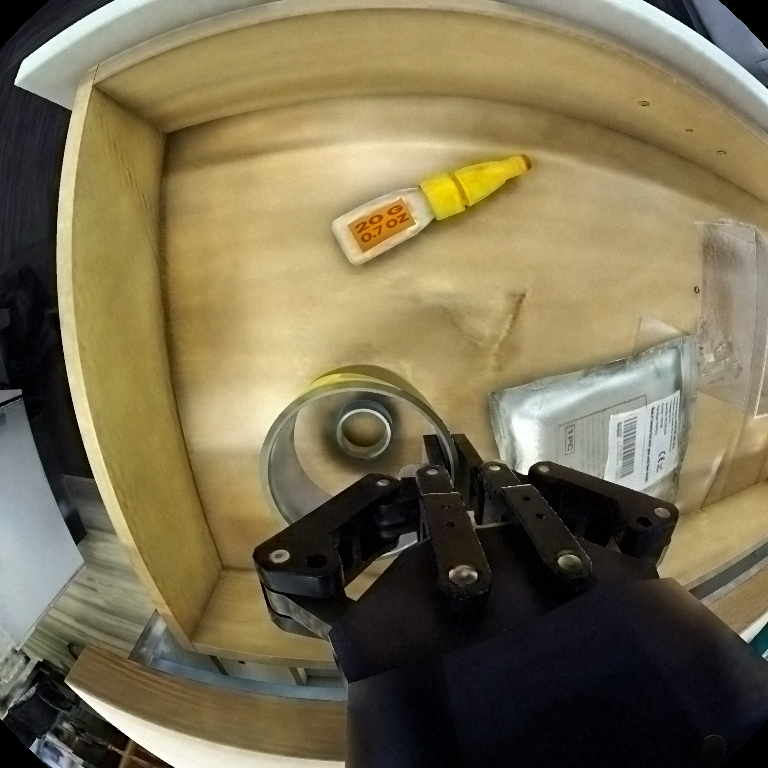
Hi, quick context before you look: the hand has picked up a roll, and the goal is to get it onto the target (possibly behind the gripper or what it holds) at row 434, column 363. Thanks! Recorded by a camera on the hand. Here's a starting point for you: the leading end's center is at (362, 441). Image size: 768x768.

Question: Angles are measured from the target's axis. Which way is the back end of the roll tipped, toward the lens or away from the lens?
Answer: Toward the lens

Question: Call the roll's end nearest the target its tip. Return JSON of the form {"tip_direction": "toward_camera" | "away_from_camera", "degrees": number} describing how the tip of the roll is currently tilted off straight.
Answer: {"tip_direction": "away_from_camera", "degrees": 5}

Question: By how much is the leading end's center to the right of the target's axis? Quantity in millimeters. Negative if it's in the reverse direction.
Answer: -0.2

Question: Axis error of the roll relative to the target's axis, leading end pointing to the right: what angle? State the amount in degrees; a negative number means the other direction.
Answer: 1

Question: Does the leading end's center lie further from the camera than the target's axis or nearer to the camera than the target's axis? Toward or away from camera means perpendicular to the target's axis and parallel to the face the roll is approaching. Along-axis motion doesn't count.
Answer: further
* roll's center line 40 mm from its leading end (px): (359, 470)
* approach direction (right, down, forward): [-0.03, -0.25, 0.97]
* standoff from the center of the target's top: 6.3 mm
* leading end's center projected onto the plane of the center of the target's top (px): (363, 437)
